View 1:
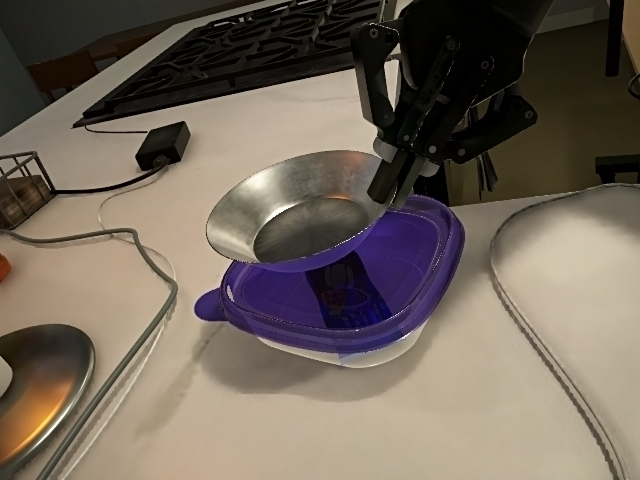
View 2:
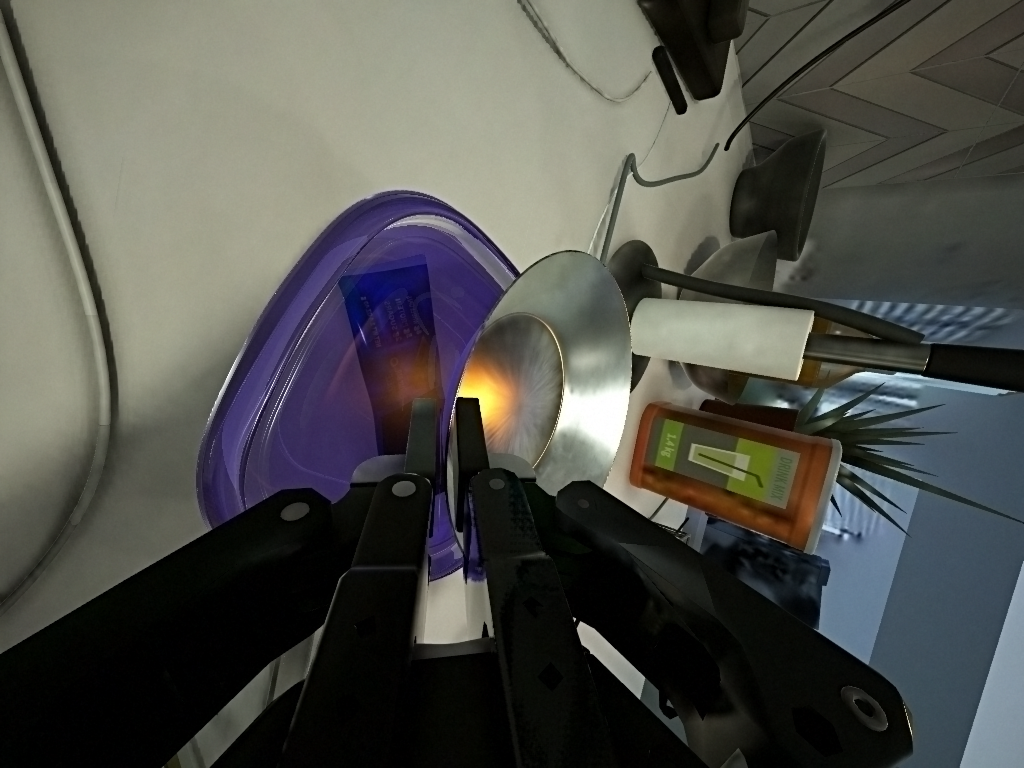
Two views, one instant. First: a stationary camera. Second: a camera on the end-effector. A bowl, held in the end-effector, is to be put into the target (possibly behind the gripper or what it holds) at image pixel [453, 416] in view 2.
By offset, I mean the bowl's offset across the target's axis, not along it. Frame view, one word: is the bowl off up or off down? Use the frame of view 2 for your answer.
up
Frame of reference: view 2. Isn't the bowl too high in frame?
Yes
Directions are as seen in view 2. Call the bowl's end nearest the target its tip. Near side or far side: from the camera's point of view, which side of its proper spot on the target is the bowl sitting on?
Far side
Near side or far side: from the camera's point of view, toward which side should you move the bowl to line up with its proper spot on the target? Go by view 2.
Near side
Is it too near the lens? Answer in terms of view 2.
No
